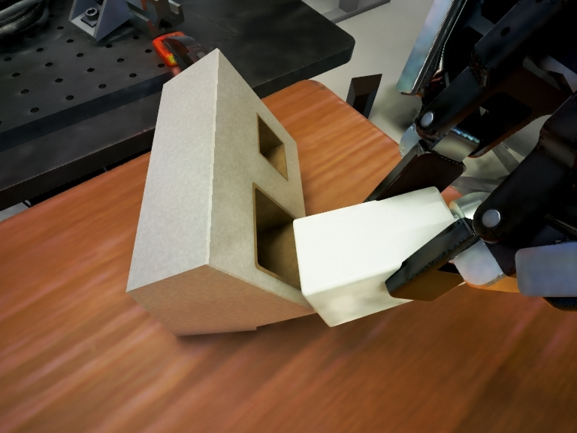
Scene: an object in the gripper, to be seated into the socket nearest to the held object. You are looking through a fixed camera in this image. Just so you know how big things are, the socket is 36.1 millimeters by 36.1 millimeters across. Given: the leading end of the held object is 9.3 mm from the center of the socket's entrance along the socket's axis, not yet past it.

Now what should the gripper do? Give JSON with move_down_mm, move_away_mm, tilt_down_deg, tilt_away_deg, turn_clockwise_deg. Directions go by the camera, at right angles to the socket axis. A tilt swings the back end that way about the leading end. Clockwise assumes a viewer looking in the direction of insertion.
{"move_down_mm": -18.4, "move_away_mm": 0.8, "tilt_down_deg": -1, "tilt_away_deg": -10, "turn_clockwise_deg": -8}
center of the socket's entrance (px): [279, 238]
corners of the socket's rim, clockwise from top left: [254, 186], [295, 220], [303, 288], [257, 264]
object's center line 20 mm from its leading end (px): [356, 261]
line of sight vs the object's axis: 78°
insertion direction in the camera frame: [-0.86, 0.32, 0.39]
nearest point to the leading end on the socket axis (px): [298, 232]
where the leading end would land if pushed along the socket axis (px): [291, 279]
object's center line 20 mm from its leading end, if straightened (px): [355, 261]
